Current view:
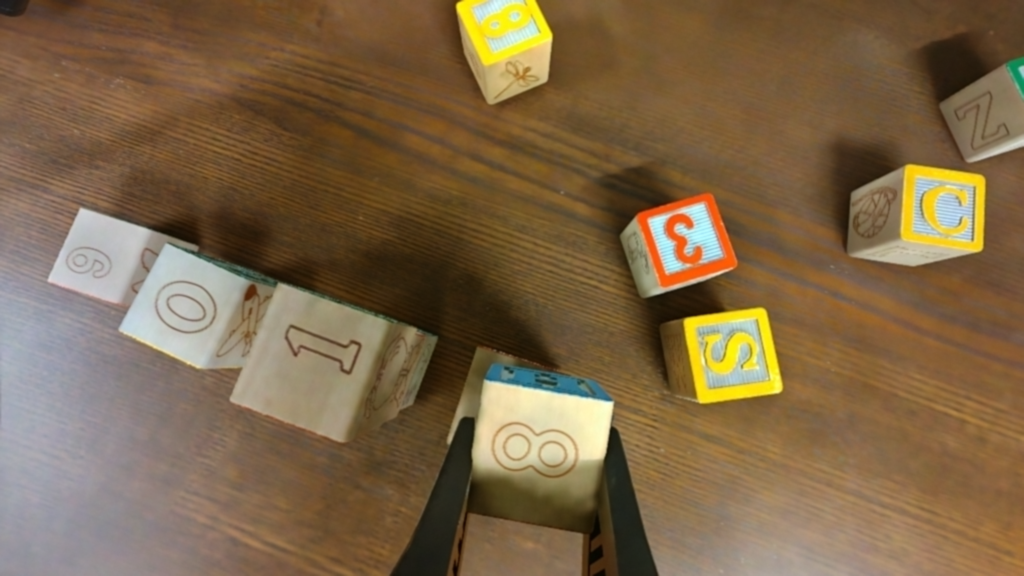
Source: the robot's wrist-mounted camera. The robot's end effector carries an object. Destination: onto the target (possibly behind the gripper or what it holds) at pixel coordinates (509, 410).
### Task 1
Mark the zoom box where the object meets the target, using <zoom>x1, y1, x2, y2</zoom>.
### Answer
<zoom>380, 250, 680, 550</zoom>
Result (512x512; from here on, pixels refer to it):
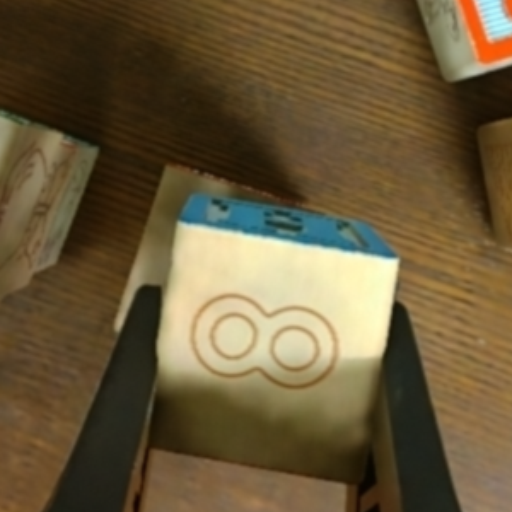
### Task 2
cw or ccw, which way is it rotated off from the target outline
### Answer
ccw
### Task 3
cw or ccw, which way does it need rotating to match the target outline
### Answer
cw
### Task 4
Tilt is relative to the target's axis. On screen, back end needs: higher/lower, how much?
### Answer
Higher, 6°
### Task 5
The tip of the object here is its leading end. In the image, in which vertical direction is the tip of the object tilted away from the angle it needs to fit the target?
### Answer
Up
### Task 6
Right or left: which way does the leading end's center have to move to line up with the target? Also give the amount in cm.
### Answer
left, 0.7 cm
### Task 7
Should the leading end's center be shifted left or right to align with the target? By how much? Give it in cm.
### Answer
left, 0.7 cm
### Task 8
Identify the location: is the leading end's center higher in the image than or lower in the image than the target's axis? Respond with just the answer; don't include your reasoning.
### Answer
lower
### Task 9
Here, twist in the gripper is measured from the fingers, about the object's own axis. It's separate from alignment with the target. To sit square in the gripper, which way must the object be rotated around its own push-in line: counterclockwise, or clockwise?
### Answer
It must be rotated counterclockwise, by 5 degrees.
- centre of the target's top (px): (220, 273)
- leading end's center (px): (265, 296)
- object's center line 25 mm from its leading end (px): (269, 342)
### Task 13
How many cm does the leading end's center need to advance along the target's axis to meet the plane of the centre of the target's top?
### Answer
Hard to tell when looking along the axis: roughly 0 to 1.4 cm. A side view would settle it.
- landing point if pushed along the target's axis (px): (264, 294)
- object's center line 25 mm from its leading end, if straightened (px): (271, 322)
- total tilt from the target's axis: 6°
